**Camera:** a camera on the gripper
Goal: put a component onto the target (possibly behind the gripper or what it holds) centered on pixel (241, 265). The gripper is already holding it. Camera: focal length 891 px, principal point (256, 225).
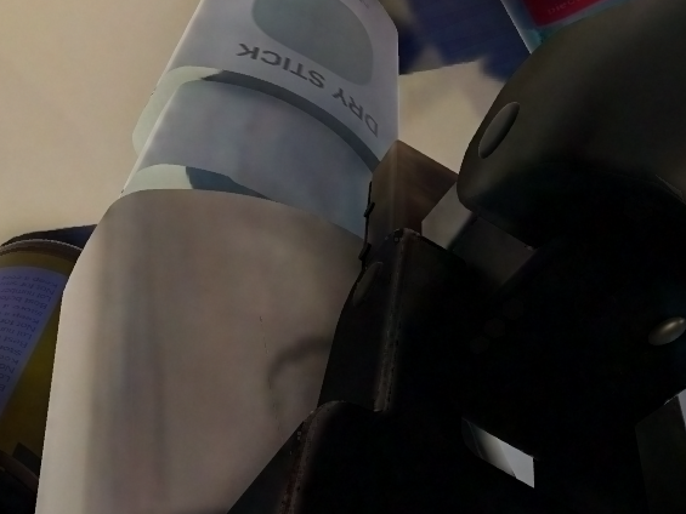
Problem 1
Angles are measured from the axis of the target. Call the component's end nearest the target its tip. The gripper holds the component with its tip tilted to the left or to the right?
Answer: The tip is tilted to the left.
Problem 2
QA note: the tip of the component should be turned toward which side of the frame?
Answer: Right
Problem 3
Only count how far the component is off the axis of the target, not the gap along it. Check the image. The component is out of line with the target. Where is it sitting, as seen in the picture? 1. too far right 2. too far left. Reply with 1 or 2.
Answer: 1
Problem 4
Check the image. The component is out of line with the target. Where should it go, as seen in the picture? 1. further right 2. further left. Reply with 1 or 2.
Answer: 2
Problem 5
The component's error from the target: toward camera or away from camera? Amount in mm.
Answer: Toward camera, 9 mm.
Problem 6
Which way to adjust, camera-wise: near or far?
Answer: Far.
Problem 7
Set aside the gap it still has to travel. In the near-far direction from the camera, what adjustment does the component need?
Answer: Move it farther from the camera.
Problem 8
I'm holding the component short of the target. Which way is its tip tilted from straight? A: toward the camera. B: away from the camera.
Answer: B
